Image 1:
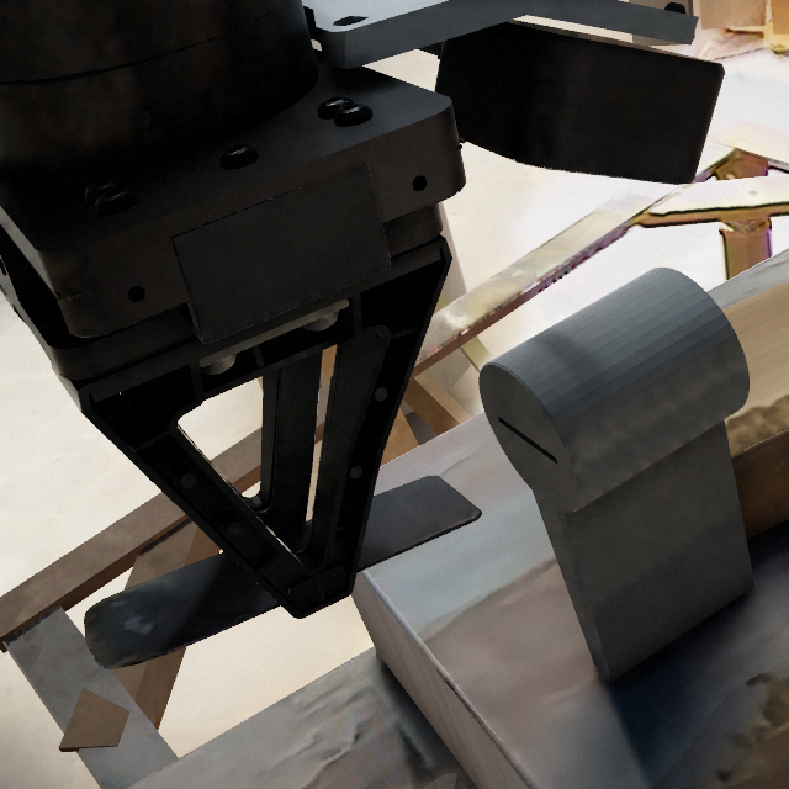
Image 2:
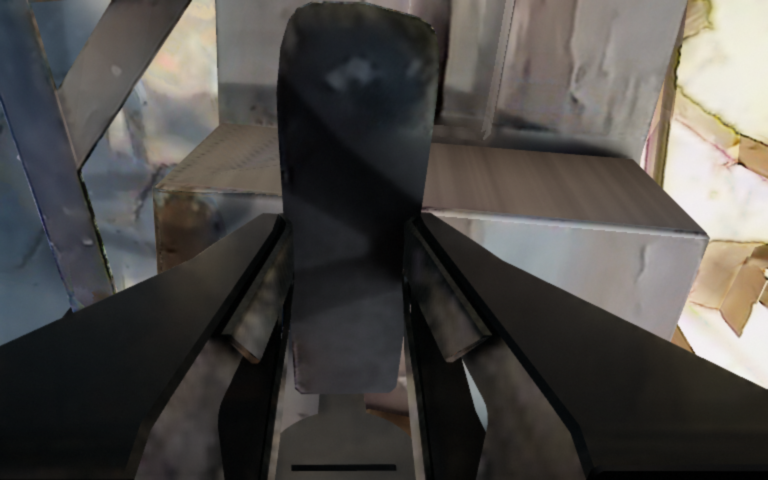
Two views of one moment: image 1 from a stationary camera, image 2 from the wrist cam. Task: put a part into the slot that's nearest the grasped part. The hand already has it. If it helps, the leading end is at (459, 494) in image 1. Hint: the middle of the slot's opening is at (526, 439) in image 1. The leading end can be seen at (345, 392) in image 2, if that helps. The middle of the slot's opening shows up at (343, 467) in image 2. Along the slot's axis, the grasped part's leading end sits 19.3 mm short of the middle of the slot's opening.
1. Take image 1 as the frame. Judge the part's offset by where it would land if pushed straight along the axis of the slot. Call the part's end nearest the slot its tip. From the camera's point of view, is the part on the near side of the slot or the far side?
The far side.
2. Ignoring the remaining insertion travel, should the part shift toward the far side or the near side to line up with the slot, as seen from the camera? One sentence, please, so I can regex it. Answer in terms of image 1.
It should shift toward the near side.
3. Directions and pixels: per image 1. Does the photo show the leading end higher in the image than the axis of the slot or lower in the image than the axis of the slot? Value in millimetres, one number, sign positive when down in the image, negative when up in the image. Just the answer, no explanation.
2.9
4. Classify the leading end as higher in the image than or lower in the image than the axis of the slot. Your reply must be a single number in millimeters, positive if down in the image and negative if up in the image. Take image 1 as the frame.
2.9
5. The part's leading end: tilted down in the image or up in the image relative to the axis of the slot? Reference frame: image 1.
Down
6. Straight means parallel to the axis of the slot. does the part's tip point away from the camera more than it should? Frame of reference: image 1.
yes
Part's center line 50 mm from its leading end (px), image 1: (252, 577)
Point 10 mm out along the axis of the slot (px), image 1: (490, 460)
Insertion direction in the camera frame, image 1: [0.84, -0.47, 0.26]
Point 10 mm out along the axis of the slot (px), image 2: (344, 435)
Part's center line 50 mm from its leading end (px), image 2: (352, 209)
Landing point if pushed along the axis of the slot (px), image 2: (343, 455)
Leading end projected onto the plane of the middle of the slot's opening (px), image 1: (530, 451)
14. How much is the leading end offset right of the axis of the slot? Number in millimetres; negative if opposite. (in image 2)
-0.2
